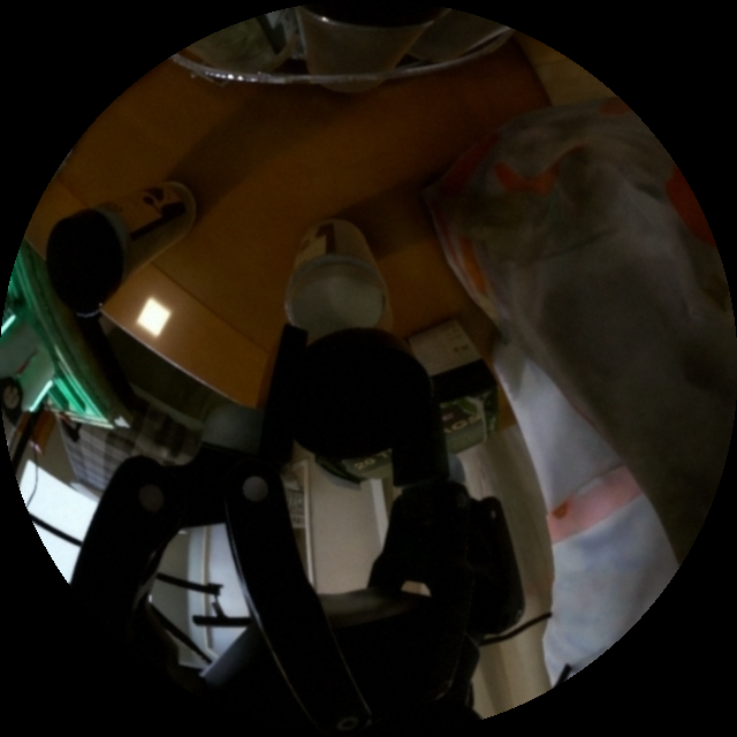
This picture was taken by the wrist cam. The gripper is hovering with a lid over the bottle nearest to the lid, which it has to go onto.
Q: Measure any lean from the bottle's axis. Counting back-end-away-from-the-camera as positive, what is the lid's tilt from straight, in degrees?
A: -9 degrees

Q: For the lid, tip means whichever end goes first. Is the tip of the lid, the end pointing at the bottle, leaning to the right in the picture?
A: No

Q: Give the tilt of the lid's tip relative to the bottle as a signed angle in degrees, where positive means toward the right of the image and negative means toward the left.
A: -7°

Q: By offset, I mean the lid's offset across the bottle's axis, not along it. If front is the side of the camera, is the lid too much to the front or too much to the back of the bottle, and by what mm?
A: Too much to the back, 10.4 mm.
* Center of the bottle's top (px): (337, 307)
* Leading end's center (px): (354, 389)
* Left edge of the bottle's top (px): (285, 313)
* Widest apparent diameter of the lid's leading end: 136 px
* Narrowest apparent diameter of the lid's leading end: 105 px
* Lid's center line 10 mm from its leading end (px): (361, 410)
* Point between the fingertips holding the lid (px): (355, 365)
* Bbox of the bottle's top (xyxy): [284, 257, 389, 347]
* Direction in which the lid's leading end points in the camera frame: [-0.25, -0.56, 0.79]
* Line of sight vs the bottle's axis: 31°

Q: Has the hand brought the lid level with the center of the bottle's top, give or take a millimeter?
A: No
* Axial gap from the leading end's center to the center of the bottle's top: 35.0 mm
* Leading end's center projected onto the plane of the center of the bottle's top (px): (346, 327)
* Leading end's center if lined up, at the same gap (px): (342, 368)
